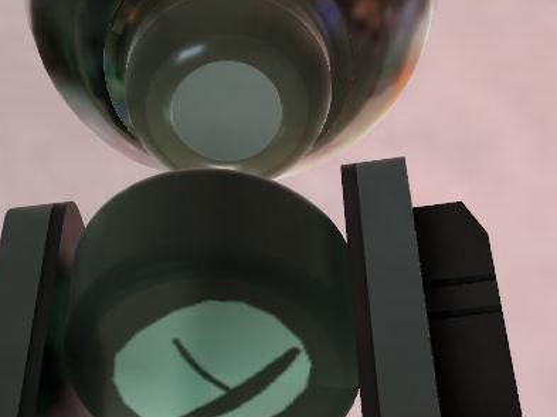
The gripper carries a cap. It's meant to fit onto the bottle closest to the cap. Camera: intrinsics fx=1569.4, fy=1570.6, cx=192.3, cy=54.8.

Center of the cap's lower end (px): [216, 271]
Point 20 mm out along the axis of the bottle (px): [220, 184]
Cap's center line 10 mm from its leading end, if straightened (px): [212, 322]
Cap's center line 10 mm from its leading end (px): [212, 336]
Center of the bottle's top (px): [226, 111]
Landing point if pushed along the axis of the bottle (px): [226, 137]
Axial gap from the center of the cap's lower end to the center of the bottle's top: 33 mm
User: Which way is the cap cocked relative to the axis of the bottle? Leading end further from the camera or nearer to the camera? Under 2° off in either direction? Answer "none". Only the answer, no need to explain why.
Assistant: Nearer
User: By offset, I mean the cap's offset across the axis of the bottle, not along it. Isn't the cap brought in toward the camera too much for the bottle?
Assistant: No
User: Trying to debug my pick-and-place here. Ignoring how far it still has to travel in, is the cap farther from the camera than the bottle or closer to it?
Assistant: Farther
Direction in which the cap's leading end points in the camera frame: [0.05, -0.53, 0.85]
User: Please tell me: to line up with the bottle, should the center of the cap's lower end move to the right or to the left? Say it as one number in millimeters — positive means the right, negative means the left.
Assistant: 0
